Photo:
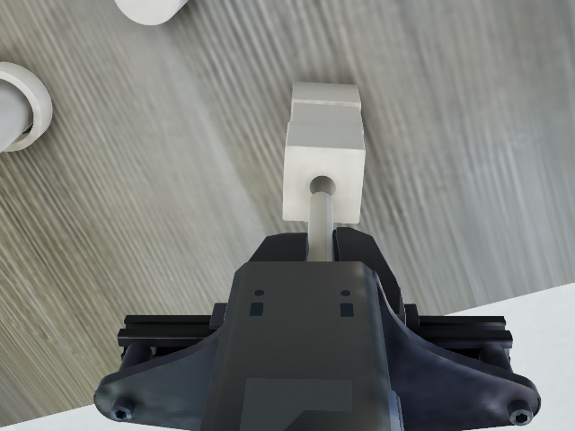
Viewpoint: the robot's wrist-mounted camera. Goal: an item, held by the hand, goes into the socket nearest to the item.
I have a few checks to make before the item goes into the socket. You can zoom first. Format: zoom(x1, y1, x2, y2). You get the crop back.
zoom(270, 140, 380, 250)
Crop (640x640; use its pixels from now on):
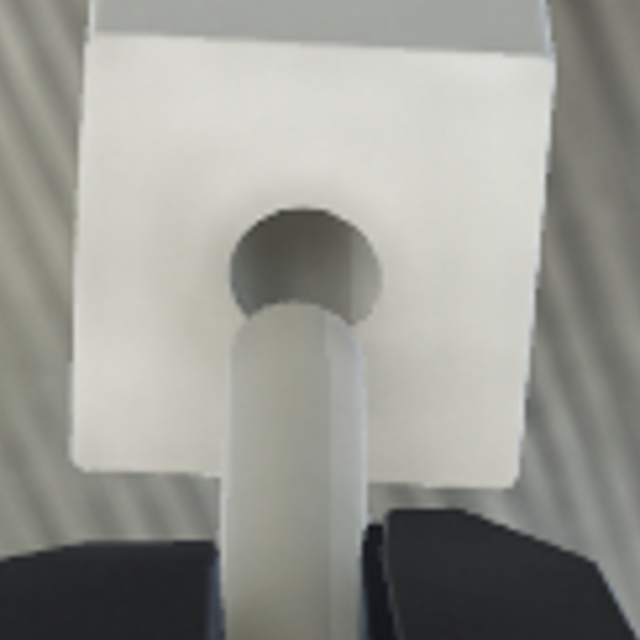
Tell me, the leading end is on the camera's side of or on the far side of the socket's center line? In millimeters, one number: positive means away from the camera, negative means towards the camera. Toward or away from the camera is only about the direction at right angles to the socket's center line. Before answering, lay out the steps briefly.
Leading end at [294, 359], socket at [304, 276]
Gap along the axis ≈ 2.1 mm
Pushed straight in, it lands at [294, 344]
Its miss has a component of 67.2 px away from the camera
Scale that way ≈ 14.18 px/mm
Offset = 67.2 / 14.18 = 4.7 mm
Final answer: 4.7
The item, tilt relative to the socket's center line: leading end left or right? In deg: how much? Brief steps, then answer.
Leading end at [294, 359]
30 mm back along its center line: [293, 613]
If it were straight, that would be at [299, 604]
The difference has a component of 6.1 px left
At about 17.93 px/mm, that's 6.1 / 17.93 = 0.3 mm
Its tail end leans asin(0.3 / 30) = 1° that way, so its leading end points right
Final answer: right, 1°
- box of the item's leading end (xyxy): [226, 298, 362, 419]
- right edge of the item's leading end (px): [362, 358]
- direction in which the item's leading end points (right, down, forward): [0.05, -0.49, 0.87]
